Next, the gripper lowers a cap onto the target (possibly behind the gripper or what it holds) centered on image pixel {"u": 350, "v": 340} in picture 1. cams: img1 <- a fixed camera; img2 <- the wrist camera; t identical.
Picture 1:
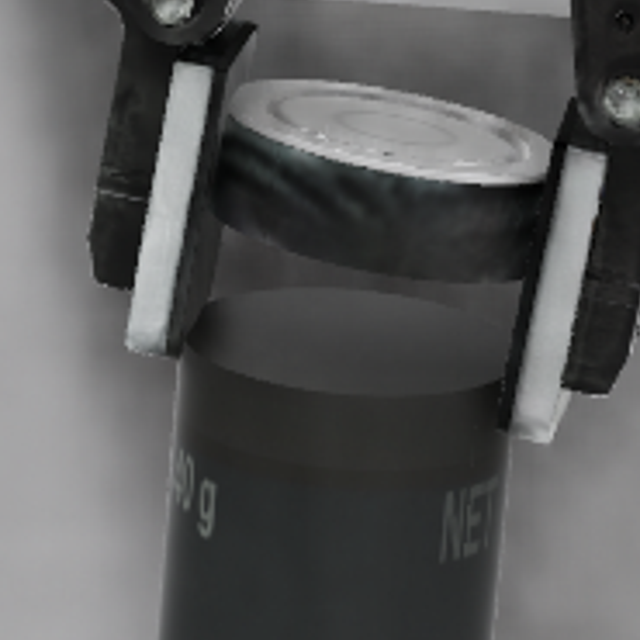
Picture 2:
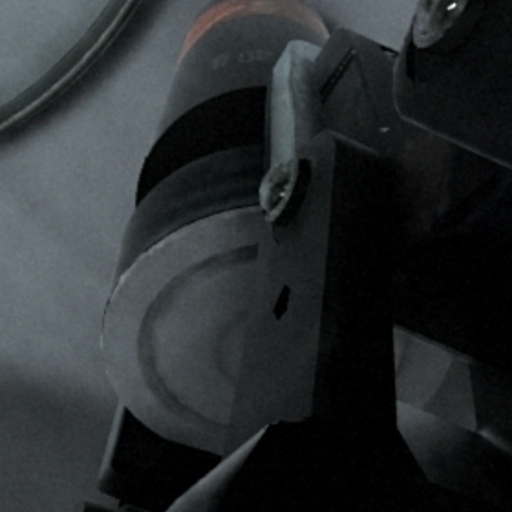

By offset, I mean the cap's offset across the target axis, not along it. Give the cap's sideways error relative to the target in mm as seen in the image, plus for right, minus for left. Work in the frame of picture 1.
+1.8 mm
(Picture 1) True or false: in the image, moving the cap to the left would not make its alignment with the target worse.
True
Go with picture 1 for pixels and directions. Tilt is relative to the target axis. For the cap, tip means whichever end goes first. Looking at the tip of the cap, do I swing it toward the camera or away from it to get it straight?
Away
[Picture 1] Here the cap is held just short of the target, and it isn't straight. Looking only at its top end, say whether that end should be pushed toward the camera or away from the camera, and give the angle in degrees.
Toward the camera, 3.9°
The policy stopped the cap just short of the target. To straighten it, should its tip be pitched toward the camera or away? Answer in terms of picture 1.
Its tip should be pitched away from the camera.
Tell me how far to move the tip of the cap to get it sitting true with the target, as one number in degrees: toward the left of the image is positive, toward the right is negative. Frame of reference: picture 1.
-5.9°
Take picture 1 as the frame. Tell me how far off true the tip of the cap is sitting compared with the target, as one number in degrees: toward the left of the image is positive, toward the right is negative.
5.9°
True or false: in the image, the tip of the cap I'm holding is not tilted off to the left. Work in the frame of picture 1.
False
